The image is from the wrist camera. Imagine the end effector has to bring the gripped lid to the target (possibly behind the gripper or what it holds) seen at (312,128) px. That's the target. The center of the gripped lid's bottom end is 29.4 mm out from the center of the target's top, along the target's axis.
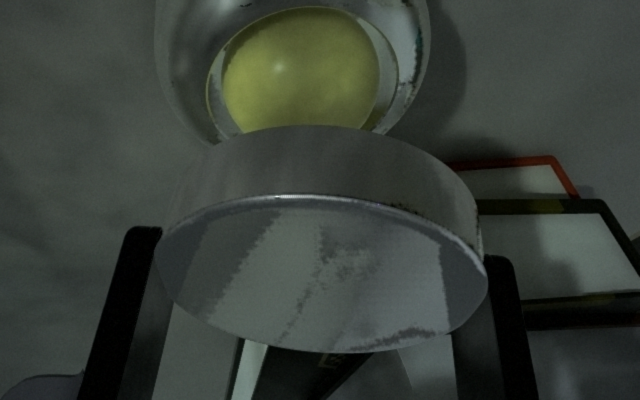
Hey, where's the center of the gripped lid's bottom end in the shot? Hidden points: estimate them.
(323, 232)
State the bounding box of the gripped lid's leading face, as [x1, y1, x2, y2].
[172, 124, 478, 298]
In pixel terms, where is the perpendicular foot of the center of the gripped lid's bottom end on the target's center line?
(335, 225)
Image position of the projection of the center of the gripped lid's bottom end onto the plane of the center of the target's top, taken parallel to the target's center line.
(302, 135)
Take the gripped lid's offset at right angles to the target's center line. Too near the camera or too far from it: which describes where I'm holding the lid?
Too far from it.
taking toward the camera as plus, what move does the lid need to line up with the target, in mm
+1.6 mm
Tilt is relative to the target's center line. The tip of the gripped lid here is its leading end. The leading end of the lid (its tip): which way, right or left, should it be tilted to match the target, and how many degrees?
Left, 14°
